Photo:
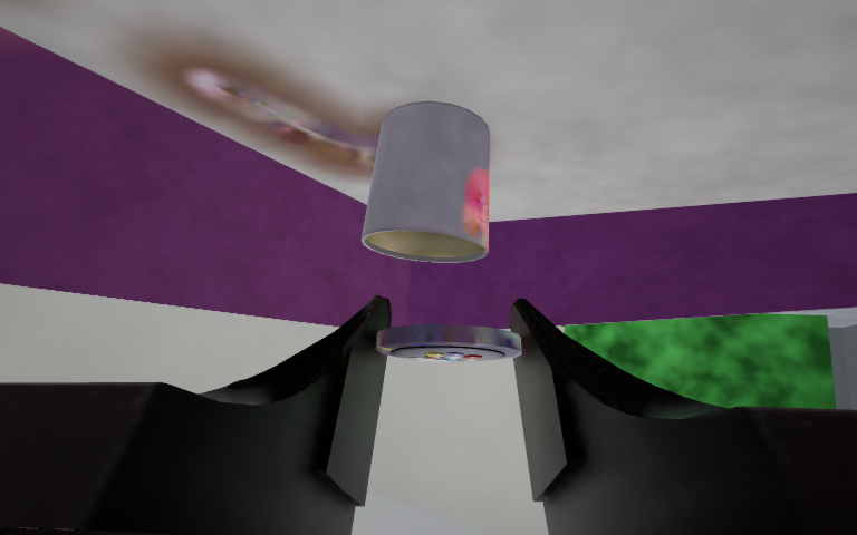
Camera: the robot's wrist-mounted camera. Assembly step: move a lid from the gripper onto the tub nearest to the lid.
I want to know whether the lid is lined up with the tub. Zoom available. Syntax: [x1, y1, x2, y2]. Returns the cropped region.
[360, 190, 580, 410]
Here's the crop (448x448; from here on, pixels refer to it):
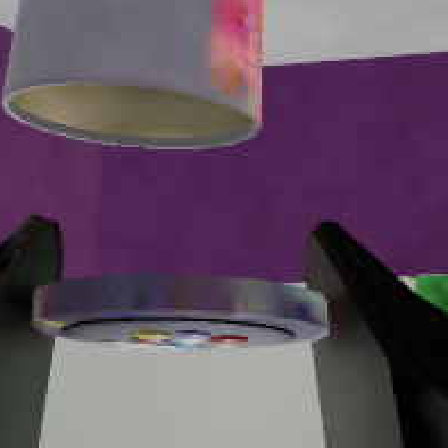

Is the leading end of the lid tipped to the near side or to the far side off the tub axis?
Far side

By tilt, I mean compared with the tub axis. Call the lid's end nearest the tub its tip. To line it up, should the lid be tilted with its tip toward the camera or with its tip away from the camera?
Tilt it 8° with its tip toward the camera.

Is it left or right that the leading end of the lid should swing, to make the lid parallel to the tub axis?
Right

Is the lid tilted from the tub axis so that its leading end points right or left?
Left

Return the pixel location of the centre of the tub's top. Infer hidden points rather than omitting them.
(130, 120)

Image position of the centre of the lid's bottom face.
(178, 302)

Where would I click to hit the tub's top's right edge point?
(213, 127)

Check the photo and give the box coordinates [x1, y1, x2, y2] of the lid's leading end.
[33, 274, 326, 322]

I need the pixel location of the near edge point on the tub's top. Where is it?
(129, 98)

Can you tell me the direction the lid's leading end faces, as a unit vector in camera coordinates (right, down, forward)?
[0.03, -0.94, 0.33]

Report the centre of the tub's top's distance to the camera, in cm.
13.9 cm

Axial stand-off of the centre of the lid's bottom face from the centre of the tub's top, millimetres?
30 mm

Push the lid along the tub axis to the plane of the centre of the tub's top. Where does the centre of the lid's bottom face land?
(192, 126)
